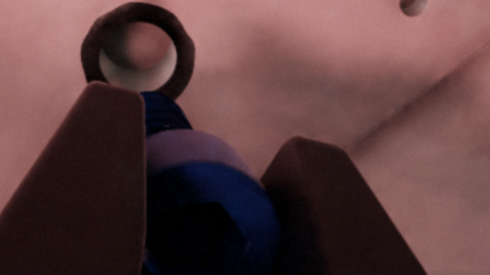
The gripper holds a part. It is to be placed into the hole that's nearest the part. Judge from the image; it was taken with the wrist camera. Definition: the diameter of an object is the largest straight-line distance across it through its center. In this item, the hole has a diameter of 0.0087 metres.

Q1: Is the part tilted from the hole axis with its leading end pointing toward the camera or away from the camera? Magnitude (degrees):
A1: Away, 3°
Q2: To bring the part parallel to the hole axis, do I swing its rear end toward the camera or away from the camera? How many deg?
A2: Away, 3°
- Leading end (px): [145, 129]
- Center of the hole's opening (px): [138, 59]
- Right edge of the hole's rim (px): [176, 54]
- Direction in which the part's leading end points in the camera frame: [-0.21, -0.19, 0.96]
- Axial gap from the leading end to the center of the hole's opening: 15.5 mm
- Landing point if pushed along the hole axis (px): [139, 80]
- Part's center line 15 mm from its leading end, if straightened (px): [152, 195]
